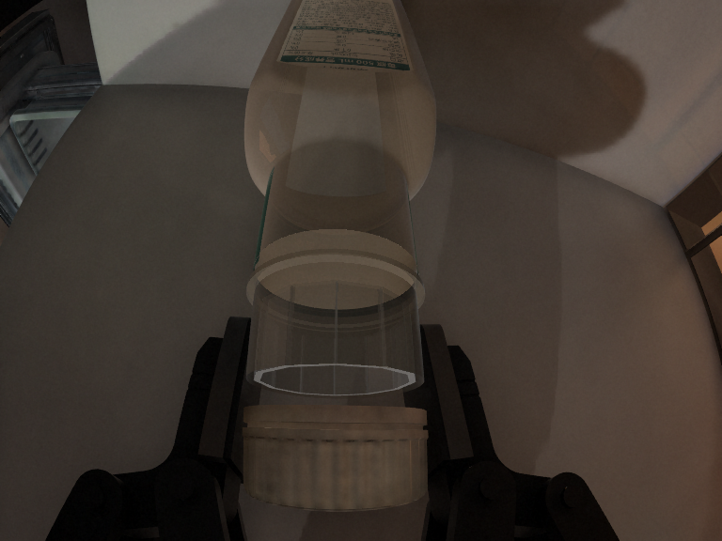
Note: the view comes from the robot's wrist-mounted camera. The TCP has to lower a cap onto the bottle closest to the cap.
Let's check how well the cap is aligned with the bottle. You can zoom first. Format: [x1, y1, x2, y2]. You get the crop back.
[170, 230, 470, 530]
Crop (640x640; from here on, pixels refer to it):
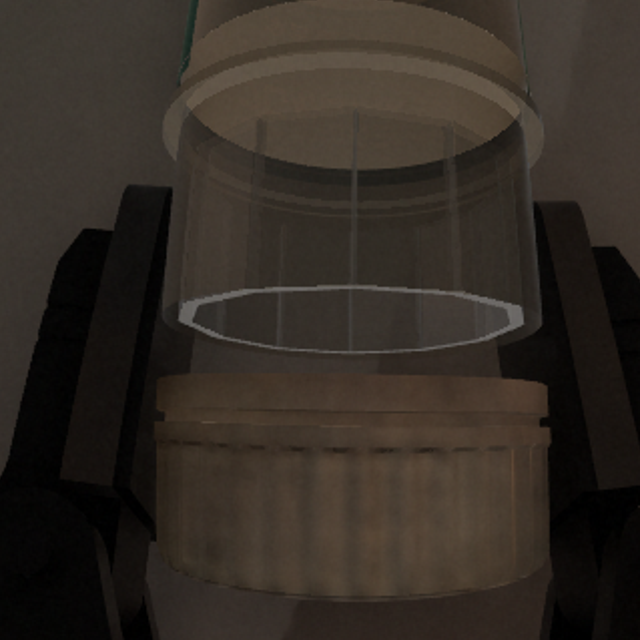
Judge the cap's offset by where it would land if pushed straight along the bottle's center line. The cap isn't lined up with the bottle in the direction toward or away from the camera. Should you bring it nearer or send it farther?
Nearer
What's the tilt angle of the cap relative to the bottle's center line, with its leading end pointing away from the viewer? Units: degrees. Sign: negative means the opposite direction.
-1
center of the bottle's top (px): (351, 327)
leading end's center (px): (352, 392)
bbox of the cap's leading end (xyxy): [157, 372, 546, 404]
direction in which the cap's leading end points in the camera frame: [-0.02, -0.88, 0.47]
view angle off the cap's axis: 85°
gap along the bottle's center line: 6 mm
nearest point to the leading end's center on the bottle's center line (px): (351, 387)
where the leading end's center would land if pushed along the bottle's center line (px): (352, 336)
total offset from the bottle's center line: 5 mm
